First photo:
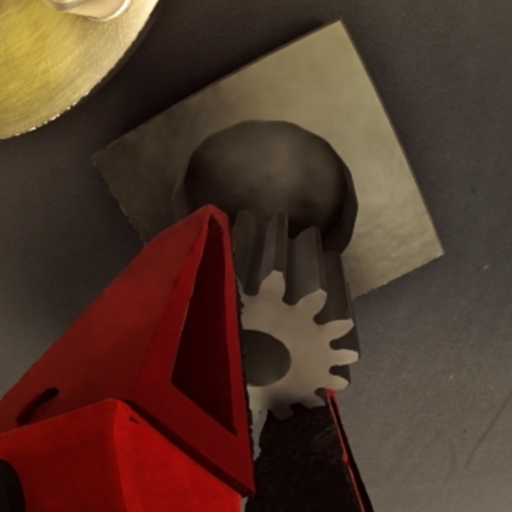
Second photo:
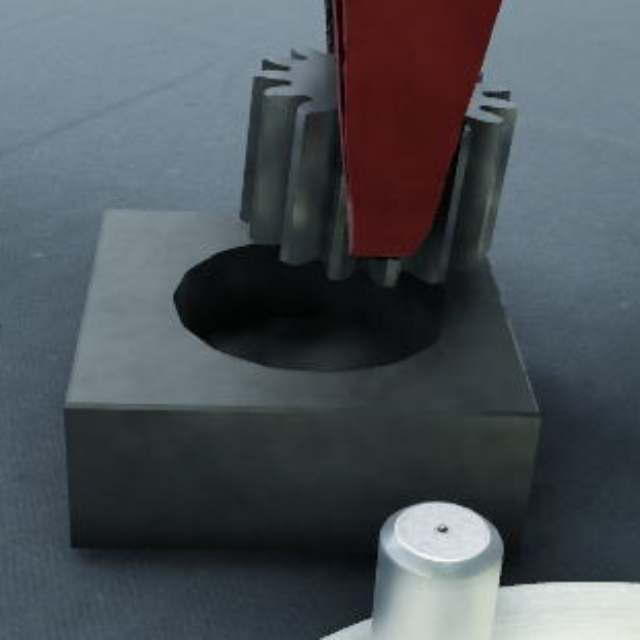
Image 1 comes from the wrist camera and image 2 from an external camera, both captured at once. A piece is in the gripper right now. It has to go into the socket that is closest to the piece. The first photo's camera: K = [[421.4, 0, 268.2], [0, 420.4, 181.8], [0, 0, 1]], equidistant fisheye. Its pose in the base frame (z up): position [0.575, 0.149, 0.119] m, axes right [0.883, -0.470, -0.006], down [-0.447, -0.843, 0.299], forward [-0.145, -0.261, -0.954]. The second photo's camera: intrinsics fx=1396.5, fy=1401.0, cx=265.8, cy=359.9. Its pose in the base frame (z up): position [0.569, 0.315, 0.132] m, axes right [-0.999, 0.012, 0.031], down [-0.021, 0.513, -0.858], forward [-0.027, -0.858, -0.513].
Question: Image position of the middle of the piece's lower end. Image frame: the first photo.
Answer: (260, 287)
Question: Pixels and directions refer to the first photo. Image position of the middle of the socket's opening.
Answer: (264, 213)
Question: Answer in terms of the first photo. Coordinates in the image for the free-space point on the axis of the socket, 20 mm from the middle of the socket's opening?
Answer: (262, 250)
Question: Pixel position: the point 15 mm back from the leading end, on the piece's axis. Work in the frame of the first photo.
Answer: (254, 325)
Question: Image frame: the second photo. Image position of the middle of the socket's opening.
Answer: (312, 300)
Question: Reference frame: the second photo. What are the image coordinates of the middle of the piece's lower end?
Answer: (364, 231)
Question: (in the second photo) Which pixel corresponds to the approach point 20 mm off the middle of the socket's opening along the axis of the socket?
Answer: (319, 185)
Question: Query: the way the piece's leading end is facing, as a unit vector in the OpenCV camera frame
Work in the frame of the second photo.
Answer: [-0.10, 0.86, 0.50]
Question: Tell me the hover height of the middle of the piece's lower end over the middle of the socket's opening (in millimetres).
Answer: 5
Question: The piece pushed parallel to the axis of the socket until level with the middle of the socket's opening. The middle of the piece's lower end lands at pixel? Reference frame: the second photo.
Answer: (362, 259)
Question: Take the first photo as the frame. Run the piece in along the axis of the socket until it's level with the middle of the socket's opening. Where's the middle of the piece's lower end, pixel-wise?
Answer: (260, 276)
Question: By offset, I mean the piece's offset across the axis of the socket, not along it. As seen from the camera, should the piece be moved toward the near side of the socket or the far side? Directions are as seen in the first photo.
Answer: near
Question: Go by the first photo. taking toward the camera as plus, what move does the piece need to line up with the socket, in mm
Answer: +17 mm
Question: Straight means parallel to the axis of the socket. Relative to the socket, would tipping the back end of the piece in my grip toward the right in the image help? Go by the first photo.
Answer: Yes
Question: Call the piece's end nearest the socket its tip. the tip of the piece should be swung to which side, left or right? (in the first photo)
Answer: left
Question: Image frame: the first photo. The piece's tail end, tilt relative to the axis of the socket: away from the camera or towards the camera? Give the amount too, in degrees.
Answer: 3° away
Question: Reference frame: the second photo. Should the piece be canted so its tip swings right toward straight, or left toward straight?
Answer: Right
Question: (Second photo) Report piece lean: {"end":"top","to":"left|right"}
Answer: {"end":"top","to":"right"}
